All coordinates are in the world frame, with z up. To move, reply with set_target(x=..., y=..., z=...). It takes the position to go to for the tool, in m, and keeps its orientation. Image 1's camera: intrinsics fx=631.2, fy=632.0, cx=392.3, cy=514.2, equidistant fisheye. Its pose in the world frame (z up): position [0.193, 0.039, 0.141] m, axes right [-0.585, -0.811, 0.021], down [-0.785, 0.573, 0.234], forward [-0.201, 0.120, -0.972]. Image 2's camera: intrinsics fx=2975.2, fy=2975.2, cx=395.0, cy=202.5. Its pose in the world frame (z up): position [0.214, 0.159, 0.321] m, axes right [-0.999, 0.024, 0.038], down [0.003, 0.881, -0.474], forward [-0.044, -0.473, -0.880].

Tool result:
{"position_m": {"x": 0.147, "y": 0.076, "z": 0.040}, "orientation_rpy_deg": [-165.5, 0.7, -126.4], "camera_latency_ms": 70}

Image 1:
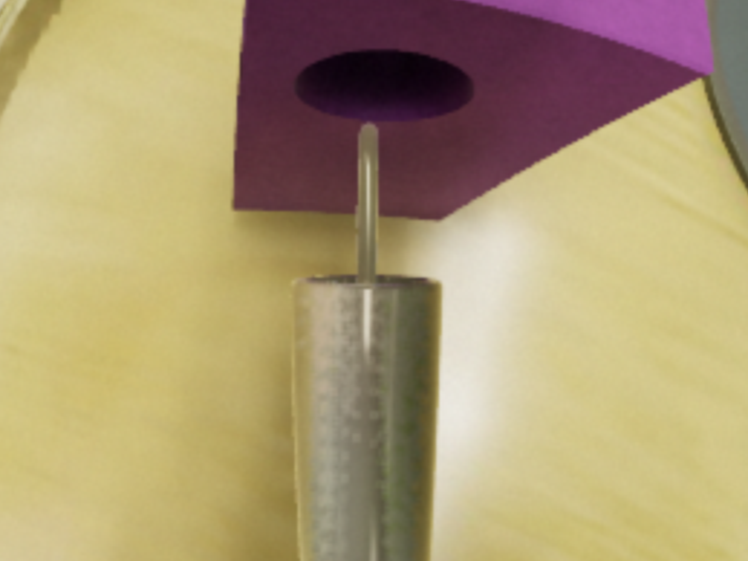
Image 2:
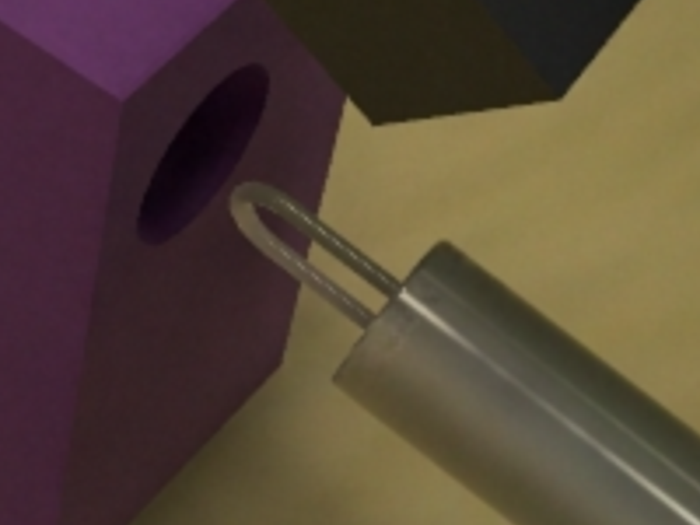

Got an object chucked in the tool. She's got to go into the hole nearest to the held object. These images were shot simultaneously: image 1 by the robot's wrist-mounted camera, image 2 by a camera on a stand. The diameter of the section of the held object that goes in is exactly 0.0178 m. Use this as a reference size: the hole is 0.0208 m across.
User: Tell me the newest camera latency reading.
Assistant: 70 ms
